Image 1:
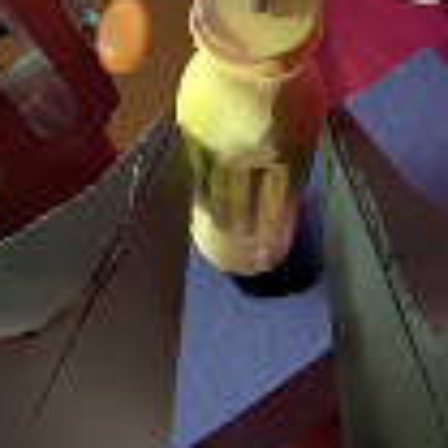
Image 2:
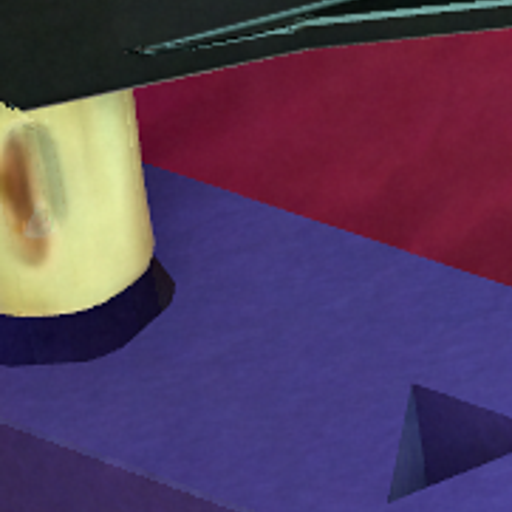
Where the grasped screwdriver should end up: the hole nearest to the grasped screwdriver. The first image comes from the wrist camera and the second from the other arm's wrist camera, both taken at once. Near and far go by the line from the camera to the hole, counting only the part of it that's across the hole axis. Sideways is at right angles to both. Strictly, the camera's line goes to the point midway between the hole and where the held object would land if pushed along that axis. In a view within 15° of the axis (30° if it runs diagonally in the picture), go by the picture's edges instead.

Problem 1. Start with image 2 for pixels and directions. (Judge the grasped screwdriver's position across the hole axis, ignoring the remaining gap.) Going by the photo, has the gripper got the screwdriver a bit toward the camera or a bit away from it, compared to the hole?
A bit toward the camera, 4.7 mm.
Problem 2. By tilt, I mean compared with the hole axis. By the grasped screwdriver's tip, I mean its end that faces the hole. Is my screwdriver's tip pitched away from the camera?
No.
